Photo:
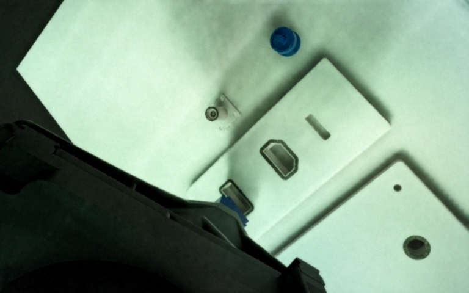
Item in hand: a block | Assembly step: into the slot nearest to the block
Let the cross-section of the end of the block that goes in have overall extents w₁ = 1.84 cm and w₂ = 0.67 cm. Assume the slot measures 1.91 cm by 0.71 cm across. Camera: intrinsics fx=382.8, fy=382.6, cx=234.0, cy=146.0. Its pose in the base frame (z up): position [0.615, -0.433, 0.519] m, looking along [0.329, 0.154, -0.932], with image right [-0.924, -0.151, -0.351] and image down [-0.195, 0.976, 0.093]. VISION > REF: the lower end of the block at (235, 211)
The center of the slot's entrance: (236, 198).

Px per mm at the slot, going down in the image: 1.6
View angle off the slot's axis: 24 degrees
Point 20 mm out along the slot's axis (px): (223, 206)
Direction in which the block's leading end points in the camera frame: [0.36, -0.04, 0.93]
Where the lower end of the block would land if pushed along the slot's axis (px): (240, 207)

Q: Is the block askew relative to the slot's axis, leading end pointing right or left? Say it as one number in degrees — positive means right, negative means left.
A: +1

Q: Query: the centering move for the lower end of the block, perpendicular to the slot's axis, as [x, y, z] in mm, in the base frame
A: [3.5, -4.9, 0.0]

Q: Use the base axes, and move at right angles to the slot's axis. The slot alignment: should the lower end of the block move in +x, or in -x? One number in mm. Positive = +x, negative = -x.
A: +3.5

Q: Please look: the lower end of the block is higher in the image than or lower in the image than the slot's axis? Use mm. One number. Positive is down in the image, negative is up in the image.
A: +5.4

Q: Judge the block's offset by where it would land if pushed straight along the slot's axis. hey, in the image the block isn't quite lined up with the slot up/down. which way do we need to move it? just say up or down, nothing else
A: up

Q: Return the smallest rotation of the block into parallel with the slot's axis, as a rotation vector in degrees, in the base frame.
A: [-3, -1, 0]

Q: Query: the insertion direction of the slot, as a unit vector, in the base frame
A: [0.00, 0.00, -1.00]
